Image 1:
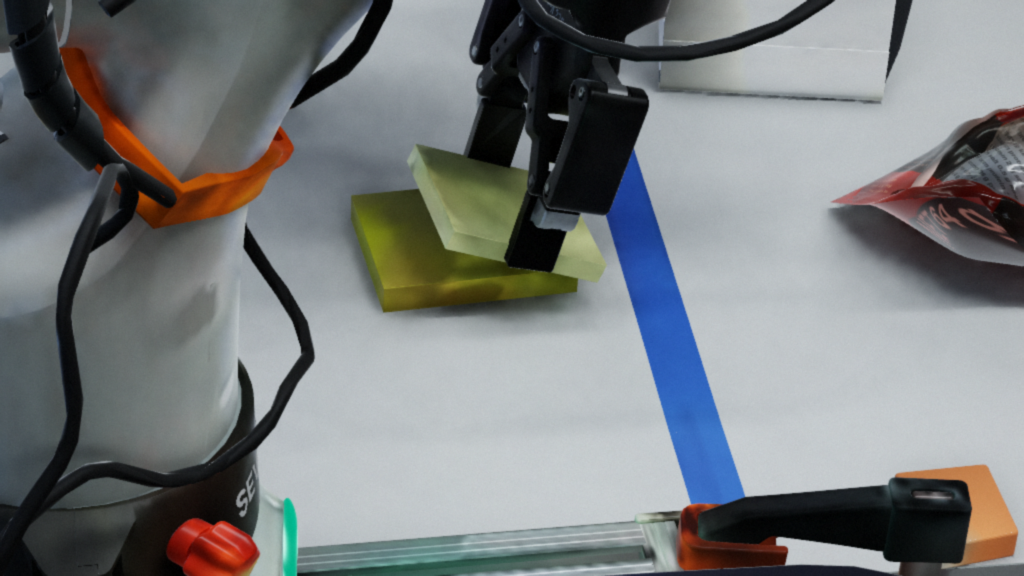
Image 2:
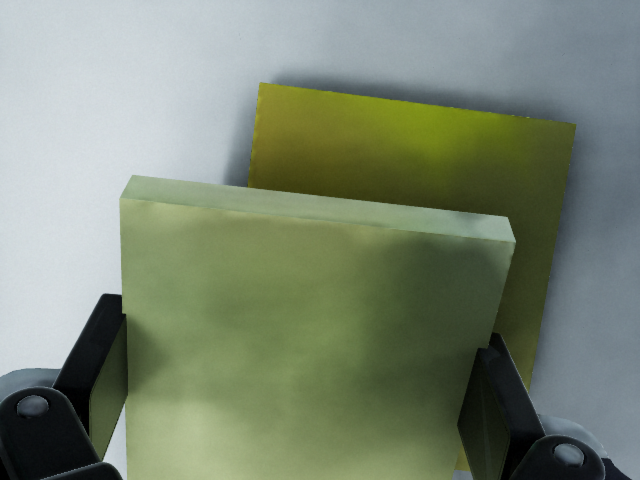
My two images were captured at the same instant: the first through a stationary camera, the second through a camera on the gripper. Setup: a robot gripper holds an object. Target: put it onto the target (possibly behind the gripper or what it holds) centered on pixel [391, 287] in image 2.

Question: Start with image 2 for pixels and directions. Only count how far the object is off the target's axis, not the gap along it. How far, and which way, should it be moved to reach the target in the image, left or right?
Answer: 21.1 mm right

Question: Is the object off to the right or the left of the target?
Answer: It's off to the left.

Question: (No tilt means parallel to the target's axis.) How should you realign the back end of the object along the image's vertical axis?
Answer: Tilt it up

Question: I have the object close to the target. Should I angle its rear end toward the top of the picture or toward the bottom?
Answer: Top

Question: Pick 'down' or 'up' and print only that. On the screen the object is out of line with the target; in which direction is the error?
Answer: down
